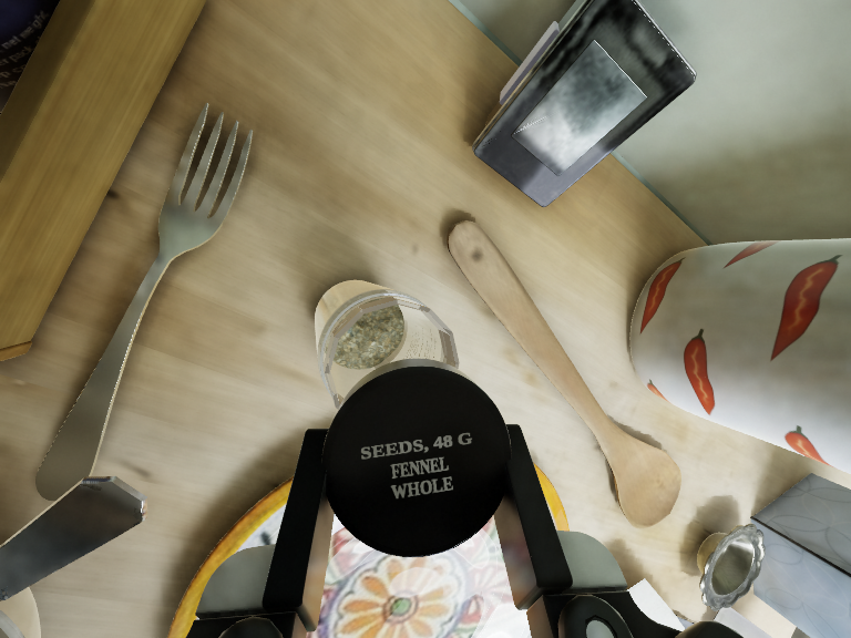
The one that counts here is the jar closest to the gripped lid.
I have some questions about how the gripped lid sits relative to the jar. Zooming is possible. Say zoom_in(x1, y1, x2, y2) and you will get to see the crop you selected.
zoom_in(190, 250, 550, 610)
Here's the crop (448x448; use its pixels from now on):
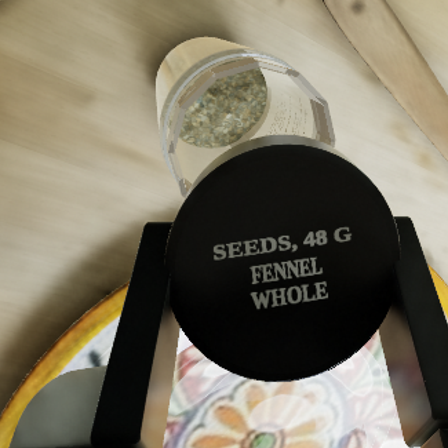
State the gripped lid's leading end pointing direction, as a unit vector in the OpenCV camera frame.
[-0.09, -0.01, 1.00]
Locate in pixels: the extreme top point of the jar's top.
(256, 62)
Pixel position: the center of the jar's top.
(257, 146)
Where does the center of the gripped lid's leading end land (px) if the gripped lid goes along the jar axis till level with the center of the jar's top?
(268, 216)
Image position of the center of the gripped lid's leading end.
(281, 238)
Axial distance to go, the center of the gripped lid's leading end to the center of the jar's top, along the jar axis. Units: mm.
11 mm
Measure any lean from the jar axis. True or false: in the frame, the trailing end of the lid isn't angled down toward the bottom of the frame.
True
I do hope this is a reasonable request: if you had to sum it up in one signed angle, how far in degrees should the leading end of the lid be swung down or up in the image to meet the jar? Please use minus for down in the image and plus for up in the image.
+8°
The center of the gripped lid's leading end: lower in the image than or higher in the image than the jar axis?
lower
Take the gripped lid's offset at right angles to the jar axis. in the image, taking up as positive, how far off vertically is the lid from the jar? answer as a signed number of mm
-19 mm
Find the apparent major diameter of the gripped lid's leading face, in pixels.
212 px
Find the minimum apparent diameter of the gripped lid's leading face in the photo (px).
203 px
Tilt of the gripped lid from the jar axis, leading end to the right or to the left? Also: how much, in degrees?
right, 13°
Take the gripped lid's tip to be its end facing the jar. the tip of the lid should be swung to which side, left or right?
left
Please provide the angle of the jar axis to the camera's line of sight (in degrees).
22°
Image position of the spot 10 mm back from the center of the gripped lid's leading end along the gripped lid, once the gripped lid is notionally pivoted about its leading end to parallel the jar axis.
(295, 262)
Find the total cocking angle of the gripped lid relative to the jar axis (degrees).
16°
